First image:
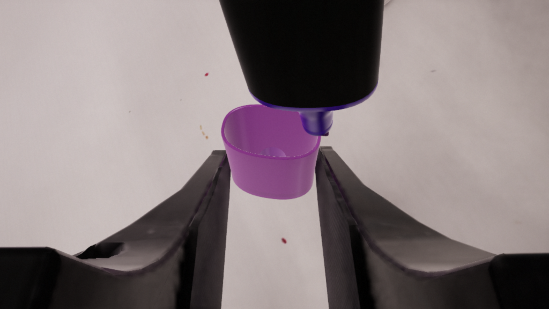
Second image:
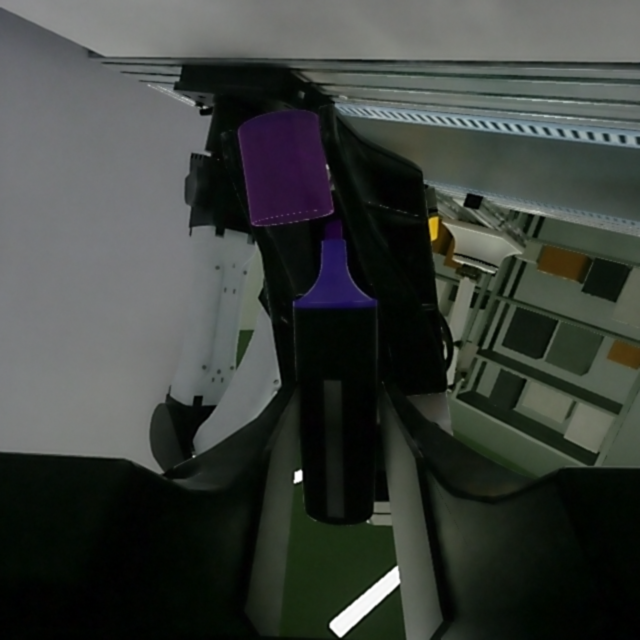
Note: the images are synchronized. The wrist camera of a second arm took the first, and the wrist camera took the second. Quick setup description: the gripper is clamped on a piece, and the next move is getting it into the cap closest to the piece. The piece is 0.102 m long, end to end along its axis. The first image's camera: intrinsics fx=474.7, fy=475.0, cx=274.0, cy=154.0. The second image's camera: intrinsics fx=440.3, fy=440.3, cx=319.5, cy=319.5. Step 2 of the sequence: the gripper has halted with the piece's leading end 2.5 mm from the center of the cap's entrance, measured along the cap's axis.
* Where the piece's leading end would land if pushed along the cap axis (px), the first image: (319,139)
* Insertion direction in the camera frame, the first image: [0.01, 0.45, 0.89]

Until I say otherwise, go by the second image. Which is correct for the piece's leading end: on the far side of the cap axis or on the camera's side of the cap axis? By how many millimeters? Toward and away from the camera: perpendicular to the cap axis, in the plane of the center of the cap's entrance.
Camera's side, 1 mm

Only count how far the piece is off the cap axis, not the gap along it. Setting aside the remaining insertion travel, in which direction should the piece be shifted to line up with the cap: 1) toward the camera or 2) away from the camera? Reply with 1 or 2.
2

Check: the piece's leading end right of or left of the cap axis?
Right
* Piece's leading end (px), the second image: (333,219)
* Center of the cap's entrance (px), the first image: (271,130)
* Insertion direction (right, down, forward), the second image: [-0.15, -0.99, -0.07]
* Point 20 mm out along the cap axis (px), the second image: (301,279)
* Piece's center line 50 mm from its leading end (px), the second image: (336,372)
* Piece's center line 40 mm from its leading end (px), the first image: (306,34)

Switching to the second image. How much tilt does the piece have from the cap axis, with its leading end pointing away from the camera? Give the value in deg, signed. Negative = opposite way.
-3

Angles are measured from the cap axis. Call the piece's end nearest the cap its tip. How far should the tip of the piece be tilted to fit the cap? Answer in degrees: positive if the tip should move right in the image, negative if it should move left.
-7°

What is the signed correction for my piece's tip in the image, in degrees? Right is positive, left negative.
-7°
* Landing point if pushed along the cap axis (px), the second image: (332,211)
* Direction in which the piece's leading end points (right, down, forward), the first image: [0.15, 0.43, 0.89]
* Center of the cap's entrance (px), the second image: (292,218)
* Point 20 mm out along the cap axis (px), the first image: (269,88)
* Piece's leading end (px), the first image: (319,134)
